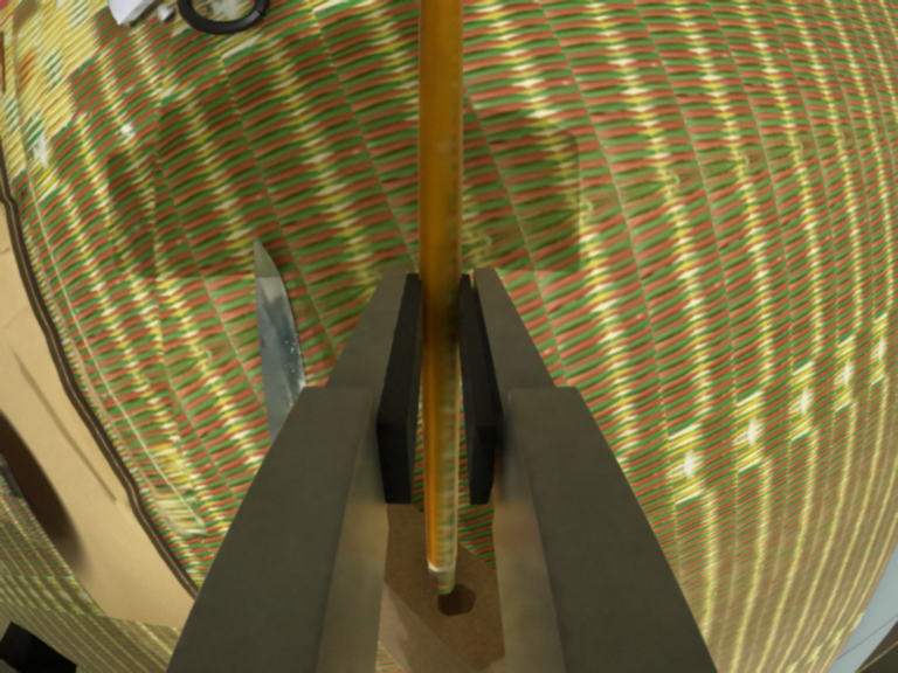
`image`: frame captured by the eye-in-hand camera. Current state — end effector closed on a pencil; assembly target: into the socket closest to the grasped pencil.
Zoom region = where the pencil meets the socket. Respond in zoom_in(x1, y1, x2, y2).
zoom_in(410, 520, 550, 660)
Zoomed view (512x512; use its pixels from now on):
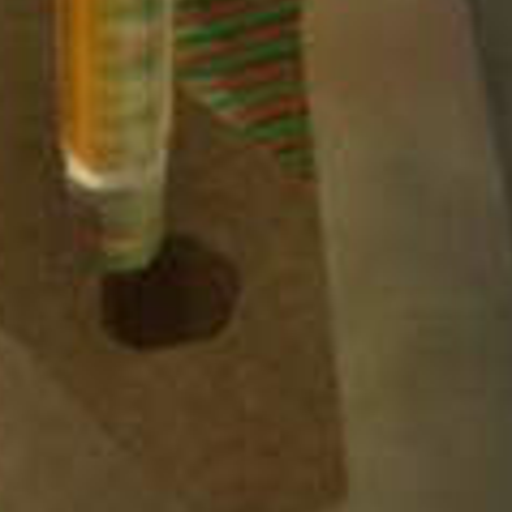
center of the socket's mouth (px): (160, 290)
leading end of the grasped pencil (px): (117, 246)
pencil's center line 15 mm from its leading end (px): (115, 127)
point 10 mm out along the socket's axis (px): (161, 212)
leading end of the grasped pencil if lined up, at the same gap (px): (161, 243)
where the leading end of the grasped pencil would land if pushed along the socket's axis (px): (118, 293)
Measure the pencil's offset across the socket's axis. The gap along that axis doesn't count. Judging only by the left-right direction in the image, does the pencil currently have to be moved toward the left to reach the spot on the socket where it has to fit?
No
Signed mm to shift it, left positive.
-3.4 mm
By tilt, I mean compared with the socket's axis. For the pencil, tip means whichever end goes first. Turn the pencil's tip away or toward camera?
toward
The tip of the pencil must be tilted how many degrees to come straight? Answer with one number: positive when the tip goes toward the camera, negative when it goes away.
+4°
